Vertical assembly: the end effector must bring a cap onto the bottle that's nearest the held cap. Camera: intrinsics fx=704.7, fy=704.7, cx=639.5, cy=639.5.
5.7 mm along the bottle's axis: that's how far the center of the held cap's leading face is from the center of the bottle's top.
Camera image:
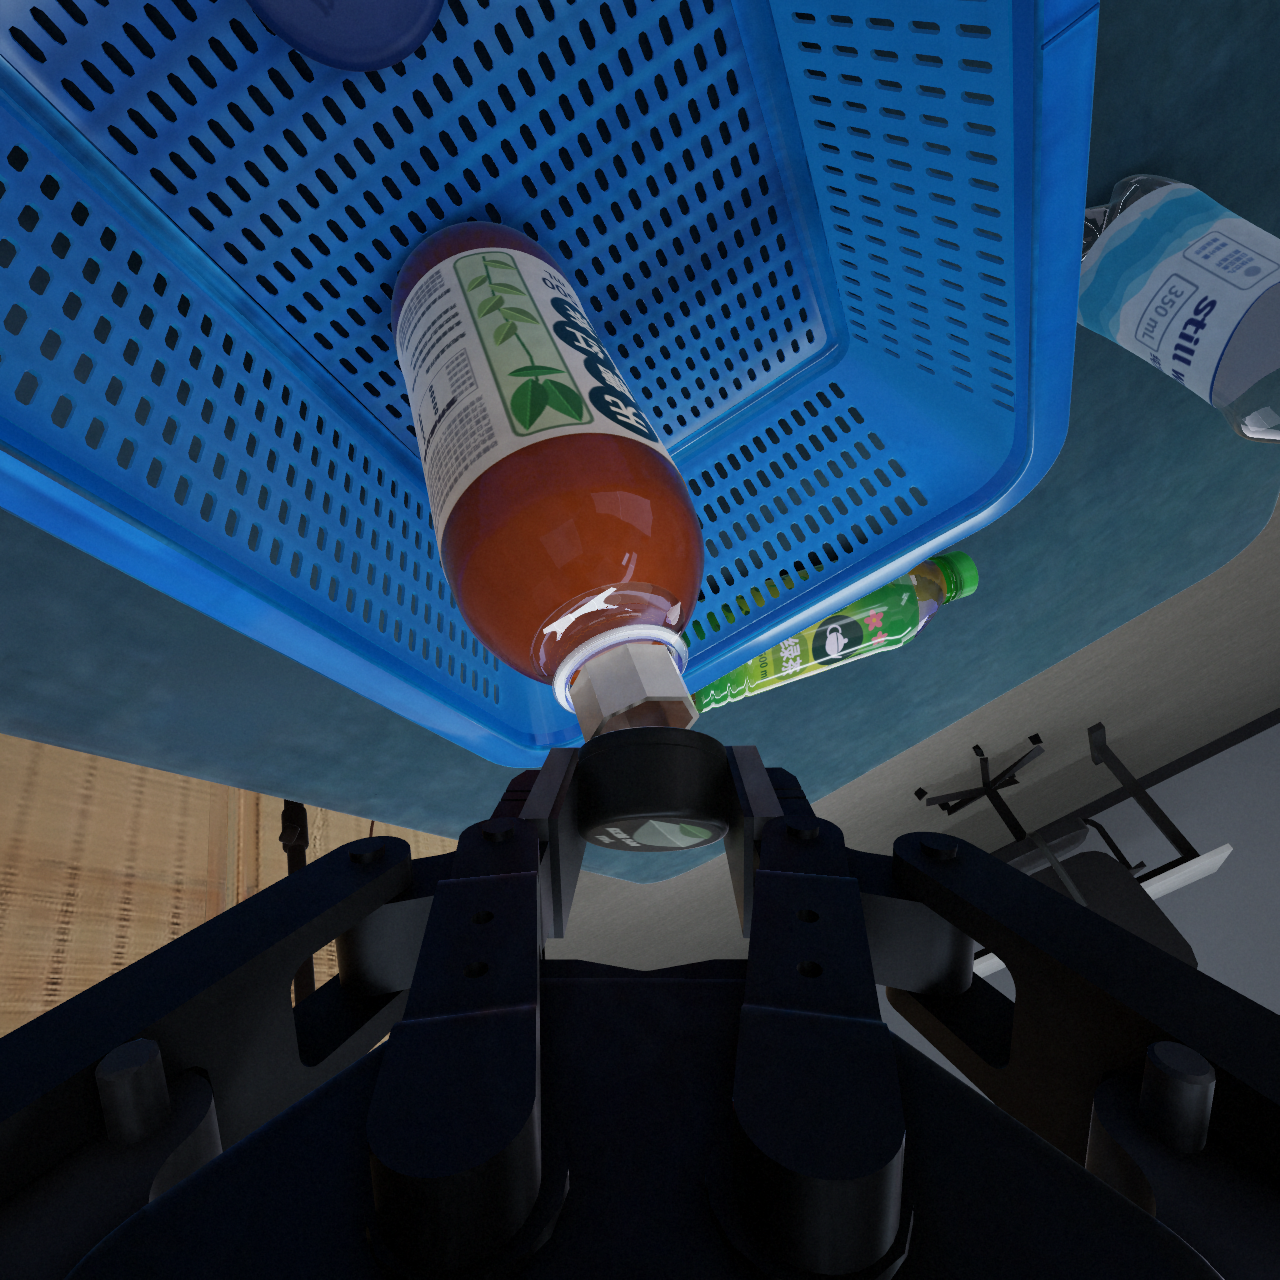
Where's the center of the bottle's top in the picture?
(644, 730)
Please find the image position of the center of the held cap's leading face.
(652, 753)
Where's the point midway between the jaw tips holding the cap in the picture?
(653, 801)
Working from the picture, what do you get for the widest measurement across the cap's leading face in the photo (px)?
148 px
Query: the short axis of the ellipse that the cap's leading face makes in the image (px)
52 px
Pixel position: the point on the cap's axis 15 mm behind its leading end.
(653, 826)
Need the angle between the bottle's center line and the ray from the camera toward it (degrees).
61 deg
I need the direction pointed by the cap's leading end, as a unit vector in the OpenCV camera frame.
[-0.01, -0.87, 0.49]
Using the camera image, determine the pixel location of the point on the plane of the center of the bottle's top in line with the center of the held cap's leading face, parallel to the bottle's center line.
(643, 731)
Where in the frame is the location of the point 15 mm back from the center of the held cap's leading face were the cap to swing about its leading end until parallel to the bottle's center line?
(677, 818)
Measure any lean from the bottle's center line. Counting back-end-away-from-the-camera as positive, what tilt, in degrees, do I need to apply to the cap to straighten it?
-6 degrees
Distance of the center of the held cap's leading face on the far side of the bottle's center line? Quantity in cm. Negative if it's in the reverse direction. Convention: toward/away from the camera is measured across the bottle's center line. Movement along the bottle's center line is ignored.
-0.01
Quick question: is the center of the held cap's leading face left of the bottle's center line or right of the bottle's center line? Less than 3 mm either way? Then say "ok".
ok
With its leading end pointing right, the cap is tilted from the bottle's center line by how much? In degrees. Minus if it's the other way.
19
